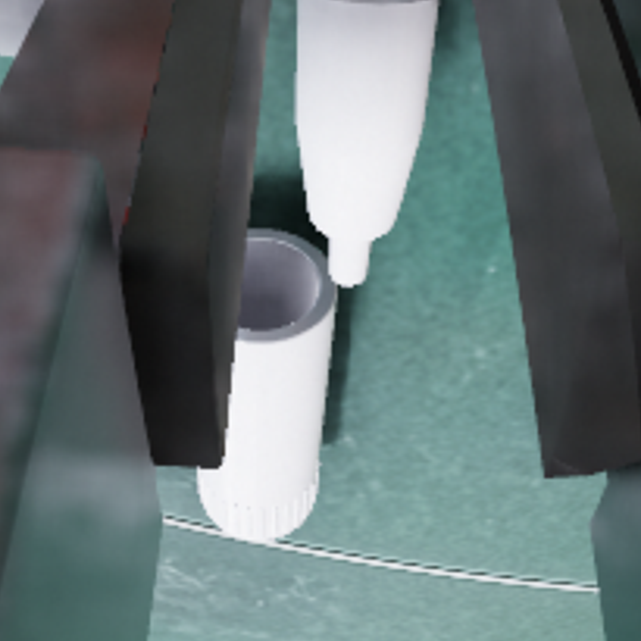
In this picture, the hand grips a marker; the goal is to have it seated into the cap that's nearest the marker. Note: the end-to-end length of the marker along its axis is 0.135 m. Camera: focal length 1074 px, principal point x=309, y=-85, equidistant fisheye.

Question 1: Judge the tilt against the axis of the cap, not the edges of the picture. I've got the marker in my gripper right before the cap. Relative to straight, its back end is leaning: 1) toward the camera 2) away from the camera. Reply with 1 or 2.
2
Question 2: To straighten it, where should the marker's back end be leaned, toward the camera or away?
It should be leaned toward the camera.
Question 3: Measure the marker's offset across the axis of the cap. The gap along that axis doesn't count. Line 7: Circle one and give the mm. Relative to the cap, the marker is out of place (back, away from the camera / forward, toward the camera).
Forward, toward the camera, 4.4 mm
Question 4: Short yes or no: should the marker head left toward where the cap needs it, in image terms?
Yes
